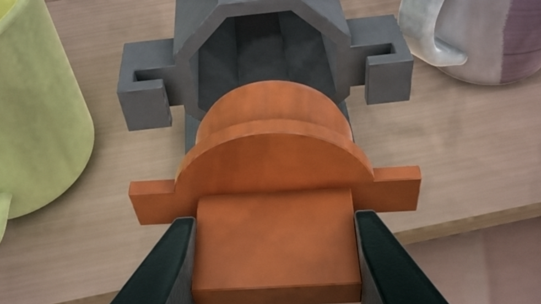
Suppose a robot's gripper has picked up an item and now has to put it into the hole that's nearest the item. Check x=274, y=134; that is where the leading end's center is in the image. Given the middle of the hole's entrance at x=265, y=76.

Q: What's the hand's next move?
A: Swing the item's tail end 5° right and 4° to the near side, pivoting on its leading end. Then slide it straight in.

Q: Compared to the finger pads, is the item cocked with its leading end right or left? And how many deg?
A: 0°

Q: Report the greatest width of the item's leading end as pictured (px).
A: 146

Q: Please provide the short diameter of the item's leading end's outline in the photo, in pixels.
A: 102

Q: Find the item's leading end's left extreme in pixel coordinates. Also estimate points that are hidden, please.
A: x=202, y=139

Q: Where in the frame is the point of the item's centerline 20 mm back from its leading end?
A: x=275, y=196

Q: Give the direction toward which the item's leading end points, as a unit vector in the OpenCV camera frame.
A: [-0.02, -0.74, 0.67]

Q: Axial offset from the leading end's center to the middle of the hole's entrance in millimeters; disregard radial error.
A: 23.8 mm

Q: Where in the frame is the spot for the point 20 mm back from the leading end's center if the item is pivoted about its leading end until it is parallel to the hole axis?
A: x=281, y=191

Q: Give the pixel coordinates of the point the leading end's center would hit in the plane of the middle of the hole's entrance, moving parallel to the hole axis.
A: x=266, y=77

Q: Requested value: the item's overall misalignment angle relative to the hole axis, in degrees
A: 6
